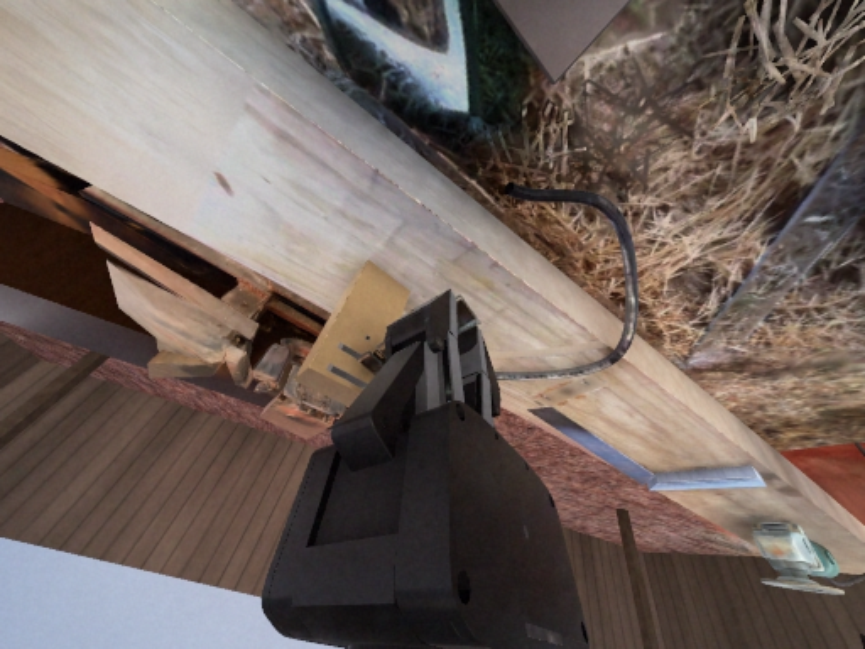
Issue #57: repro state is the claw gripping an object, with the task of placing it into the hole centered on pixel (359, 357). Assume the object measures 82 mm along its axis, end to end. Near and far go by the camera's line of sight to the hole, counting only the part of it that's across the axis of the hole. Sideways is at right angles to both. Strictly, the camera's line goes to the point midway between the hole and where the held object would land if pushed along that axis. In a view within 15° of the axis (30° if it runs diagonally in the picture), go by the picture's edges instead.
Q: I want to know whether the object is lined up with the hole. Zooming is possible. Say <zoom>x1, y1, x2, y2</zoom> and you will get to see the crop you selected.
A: <zoom>290, 250, 500, 460</zoom>
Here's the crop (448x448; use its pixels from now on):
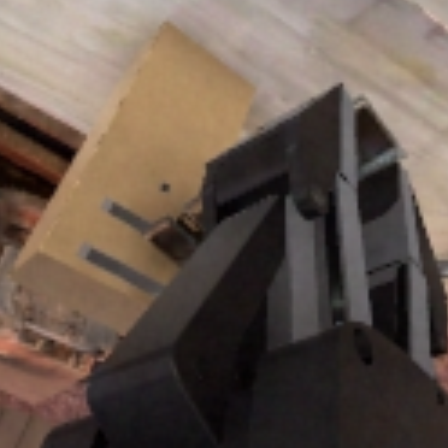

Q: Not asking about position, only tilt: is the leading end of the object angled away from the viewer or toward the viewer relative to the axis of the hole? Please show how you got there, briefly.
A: If it were straight, the object would be seen about 34° from end-on
It's seen about 58° from end-on
Its rear end leans 58 - 34 = 24° away from the viewer, so its leading end points toward the viewer
=> Toward

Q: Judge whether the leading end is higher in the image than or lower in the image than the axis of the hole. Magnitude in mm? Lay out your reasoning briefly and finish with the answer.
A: Leading end at (169, 256), hole at (147, 228)
Gap along the axis ≈ 3.5 mm
Pushed straight in, it lands at (164, 259)
Its miss has a component of 35.3 px toward the bottom of the picture
Scale that way ≈ 3.05 px/mm
Offset = 35.3 / 3.05 = 11.6 mm
=> Lower, 11.6 mm
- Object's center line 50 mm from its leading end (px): (296, 182)
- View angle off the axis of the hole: 34°
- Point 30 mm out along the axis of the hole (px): (196, 195)
